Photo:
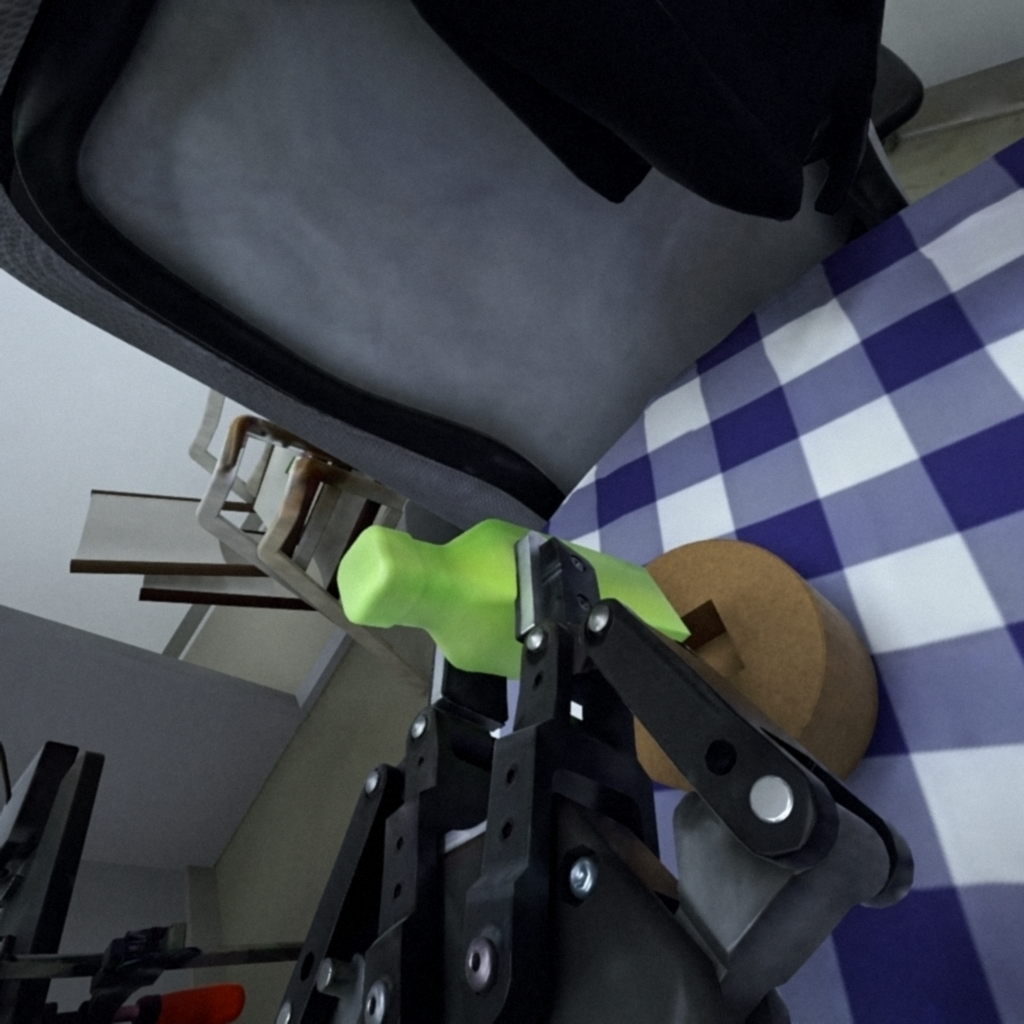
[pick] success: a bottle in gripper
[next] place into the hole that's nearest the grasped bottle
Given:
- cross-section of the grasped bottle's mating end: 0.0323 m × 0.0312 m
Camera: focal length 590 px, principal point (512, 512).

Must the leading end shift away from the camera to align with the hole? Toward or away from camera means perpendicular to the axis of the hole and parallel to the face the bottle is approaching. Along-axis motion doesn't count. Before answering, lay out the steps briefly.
Leading end at (639, 627), hole at (691, 652)
Gap along the axis ≈ 36.0 mm
Pushed straight in, it lands at (691, 657)
Its miss has a component of 1.9 px toward the camera
Scale that way ≈ 2.17 px/mm
Offset = 1.9 / 2.17 = 0.9 mm
Answer: Yes

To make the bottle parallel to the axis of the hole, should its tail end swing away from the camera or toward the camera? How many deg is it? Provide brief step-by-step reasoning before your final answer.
Leading end at (639, 627)
50 mm back along its center line: (551, 611)
If it were straight, that would be at (550, 575)
The difference has a component of 14.6 px toward the camera
At about 2.09 px/mm, that's 14.6 / 2.09 = 7.0 mm
Its tail end leans asin(7.0 / 50) = 8° that way, so its leading end points away from the camera
Answer: Away, 8 deg

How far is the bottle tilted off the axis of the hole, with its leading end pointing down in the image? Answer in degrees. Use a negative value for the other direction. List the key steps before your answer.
Leading end at (639, 627)
50 mm back along its center line: (551, 611)
If it were straight, that would be at (550, 575)
The difference has a component of 30.0 px down in the image
At about 3.14 px/mm, that's 30.0 / 3.14 = 9.6 mm
Its tail end leans asin(9.6 / 50) = 11° that way, so its leading end points up in the image
Answer: -11

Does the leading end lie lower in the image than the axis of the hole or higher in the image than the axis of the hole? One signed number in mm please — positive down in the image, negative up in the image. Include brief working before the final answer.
Leading end at (639, 627), hole at (691, 652)
Gap along the axis ≈ 36.0 mm
Pushed straight in, it lands at (691, 657)
Its miss has a component of 4.5 px down in the image
Scale that way ≈ 2.47 px/mm
Offset = 4.5 / 2.47 = 1.8 mm
Answer: 1.8

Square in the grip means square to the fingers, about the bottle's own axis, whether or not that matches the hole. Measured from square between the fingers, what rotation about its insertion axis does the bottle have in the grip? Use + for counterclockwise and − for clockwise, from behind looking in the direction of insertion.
7°

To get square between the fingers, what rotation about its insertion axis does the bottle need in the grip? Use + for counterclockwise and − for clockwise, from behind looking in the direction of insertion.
-7°

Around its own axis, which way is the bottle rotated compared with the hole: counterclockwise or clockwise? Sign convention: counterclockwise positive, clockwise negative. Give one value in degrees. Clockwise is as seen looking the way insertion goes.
6

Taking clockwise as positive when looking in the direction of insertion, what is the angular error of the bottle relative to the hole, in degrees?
-6°

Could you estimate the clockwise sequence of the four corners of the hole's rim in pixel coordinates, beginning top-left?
(645, 639), (711, 598), (745, 668), (671, 709)

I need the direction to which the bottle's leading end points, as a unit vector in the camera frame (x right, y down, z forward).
[0.70, 0.24, 0.67]

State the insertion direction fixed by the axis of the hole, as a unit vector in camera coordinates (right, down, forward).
[0.70, 0.45, 0.56]

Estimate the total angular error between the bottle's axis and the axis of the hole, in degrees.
14 deg
